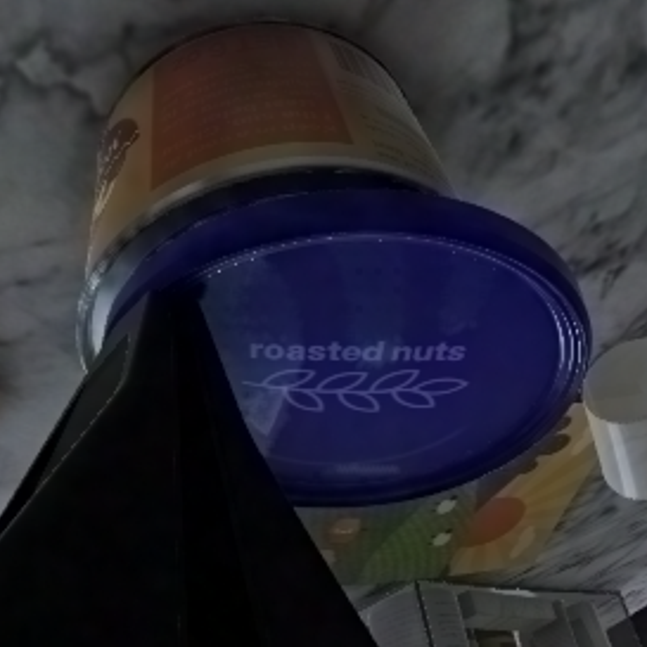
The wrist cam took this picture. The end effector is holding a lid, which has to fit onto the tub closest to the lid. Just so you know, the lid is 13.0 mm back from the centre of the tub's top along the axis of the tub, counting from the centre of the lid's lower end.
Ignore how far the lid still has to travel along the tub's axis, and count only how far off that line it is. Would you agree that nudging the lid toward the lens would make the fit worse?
Yes

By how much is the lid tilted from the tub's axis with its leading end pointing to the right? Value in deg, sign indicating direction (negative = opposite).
9

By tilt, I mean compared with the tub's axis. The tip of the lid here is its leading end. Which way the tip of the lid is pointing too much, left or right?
It points too much to the right.

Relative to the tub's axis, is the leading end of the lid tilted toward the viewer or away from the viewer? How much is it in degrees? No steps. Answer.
Toward, 2°
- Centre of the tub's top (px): [294, 343]
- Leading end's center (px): [347, 372]
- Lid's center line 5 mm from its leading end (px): [348, 395]
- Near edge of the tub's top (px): [250, 172]
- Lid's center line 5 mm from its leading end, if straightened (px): [352, 394]
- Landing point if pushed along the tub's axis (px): [334, 321]
